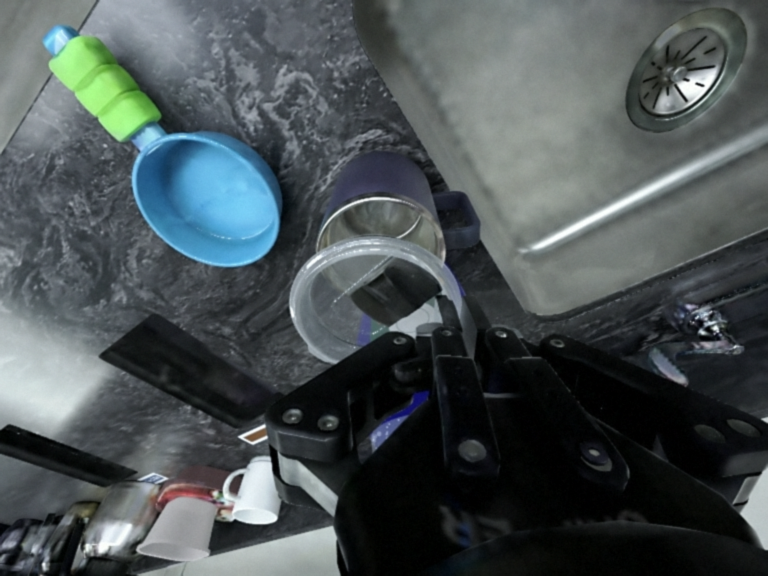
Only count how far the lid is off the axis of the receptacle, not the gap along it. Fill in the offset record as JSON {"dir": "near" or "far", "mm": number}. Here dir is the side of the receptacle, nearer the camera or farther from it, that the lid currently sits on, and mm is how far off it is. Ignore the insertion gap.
{"dir": "near", "mm": 8.8}

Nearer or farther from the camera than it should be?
nearer

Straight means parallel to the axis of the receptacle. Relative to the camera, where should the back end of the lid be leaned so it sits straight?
Away from the camera

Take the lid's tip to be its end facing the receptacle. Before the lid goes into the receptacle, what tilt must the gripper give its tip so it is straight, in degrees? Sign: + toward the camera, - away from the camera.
+2°

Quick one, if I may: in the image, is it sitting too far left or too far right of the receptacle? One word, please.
left

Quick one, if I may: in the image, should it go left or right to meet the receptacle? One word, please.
right
